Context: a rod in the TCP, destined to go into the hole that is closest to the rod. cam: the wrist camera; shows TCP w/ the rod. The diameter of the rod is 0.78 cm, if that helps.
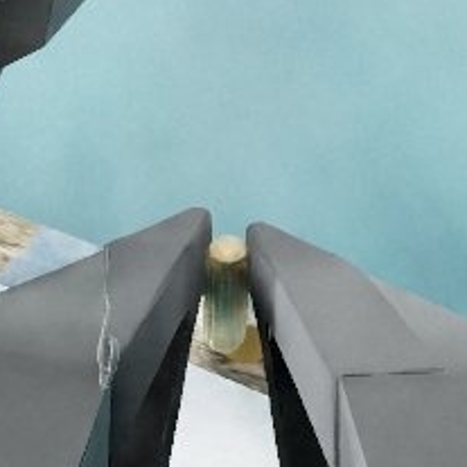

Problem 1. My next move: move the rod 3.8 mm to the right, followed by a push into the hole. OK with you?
No. Swing the rod's back end 3 degrees nearer to the camera, pivoting on its leading end. Then make that move, and push it straight in.
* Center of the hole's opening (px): (244, 344)
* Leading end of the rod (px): (224, 339)
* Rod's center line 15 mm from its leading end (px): (226, 285)
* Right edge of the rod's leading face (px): (243, 340)
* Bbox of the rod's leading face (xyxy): [204, 322, 243, 356]
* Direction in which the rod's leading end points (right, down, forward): [-0.01, 0.79, 0.61]
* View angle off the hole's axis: 32 degrees
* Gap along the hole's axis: 1.2 mm
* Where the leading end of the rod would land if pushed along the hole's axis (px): (223, 343)
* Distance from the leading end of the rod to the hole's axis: 3.8 mm
